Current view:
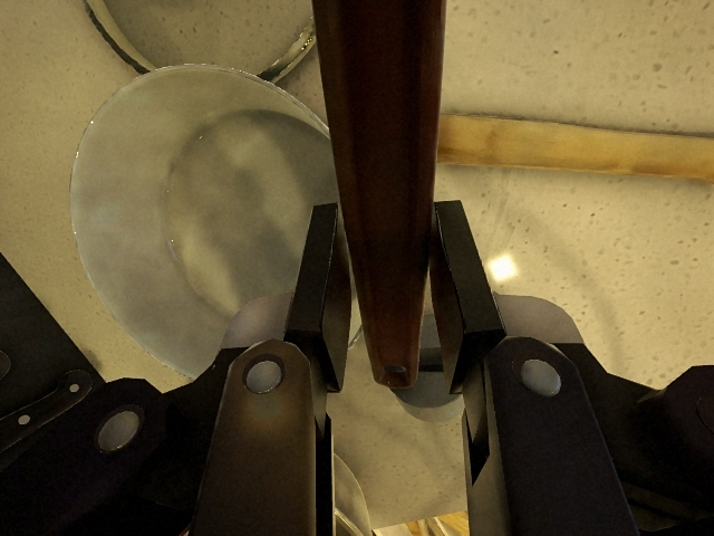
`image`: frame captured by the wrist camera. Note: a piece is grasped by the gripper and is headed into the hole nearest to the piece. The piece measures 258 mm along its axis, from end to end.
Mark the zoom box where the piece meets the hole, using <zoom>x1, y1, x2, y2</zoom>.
<zoom>330, 270, 520, 460</zoom>
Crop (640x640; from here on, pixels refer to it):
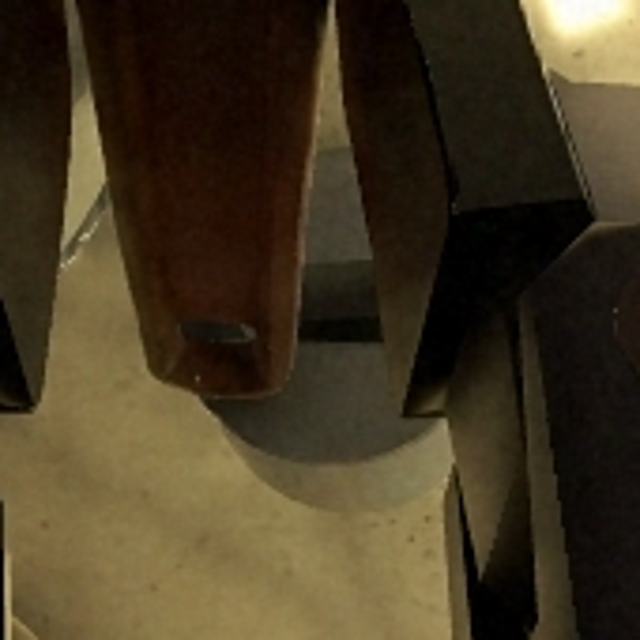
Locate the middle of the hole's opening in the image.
(322, 303)
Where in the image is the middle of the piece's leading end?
(219, 376)
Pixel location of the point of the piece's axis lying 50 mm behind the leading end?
(215, 225)
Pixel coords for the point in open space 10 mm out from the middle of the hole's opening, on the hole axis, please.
(314, 277)
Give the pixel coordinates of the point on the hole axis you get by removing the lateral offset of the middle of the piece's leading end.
(320, 296)
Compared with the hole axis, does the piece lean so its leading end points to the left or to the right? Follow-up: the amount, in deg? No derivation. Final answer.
left, 9.7°
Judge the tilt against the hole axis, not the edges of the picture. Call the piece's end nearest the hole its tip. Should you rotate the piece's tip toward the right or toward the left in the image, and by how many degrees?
Toward the right, 9.7°
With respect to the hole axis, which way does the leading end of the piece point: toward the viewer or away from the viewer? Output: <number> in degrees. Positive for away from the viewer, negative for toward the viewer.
3.6
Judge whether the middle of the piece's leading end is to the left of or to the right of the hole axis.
left
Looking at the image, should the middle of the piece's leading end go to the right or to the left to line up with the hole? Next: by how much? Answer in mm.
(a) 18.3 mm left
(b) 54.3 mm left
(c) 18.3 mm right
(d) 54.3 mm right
c
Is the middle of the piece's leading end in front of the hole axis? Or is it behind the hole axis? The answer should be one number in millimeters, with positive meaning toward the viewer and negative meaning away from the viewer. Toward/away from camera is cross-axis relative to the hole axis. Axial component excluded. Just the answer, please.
5.1
